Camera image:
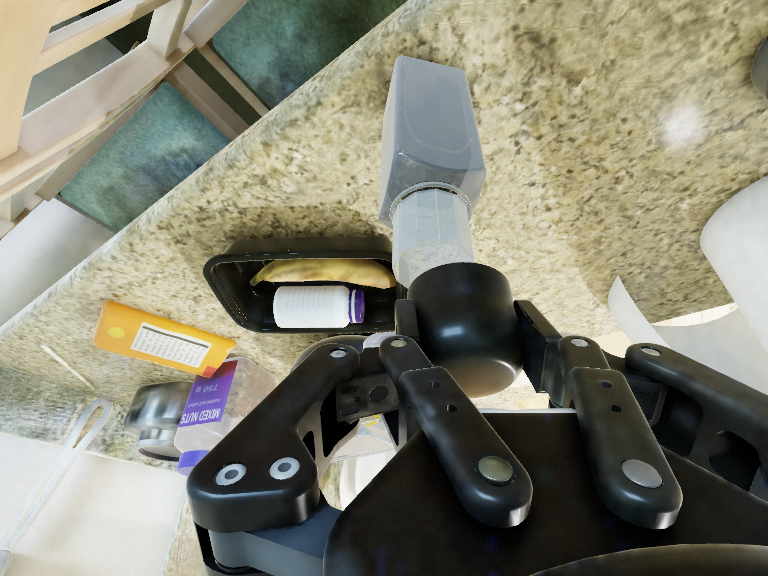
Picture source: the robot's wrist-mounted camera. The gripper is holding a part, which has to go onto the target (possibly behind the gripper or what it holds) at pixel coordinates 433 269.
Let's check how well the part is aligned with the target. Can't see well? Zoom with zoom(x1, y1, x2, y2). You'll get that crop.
zoom(300, 140, 580, 420)
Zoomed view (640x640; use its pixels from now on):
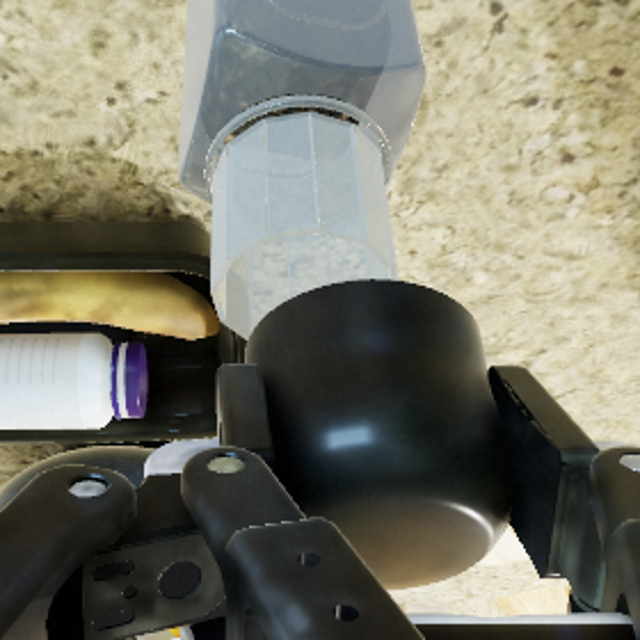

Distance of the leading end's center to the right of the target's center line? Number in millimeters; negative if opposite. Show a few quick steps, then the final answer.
Leading end at [361, 356], target at [305, 295]
Gap along the axis ≈ 18.9 mm
Pushed straight on, it lands at [353, 284]
Its miss has a component of 48.7 px right
Scale that way ≈ 4.74 px/mm
Offset = 48.7 / 4.74 = 10.3 mm
Final answer: 10.3

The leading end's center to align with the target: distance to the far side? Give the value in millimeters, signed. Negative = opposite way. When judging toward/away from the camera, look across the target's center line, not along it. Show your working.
Leading end at [361, 356], target at [305, 295]
Gap along the axis ≈ 18.9 mm
Pushed straight on, it lands at [353, 284]
Its miss has a component of 6.6 px to the near side
Scale that way ≈ 3.03 px/mm
Offset = 6.6 / 3.03 = 2.2 mm
Final answer: 2.2

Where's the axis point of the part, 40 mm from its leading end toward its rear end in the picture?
[379, 543]

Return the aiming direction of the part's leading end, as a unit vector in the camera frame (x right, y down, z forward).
[0.04, -0.79, 0.61]

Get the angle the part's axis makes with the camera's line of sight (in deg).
54°

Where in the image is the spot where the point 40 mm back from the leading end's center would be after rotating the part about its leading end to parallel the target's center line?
[381, 544]
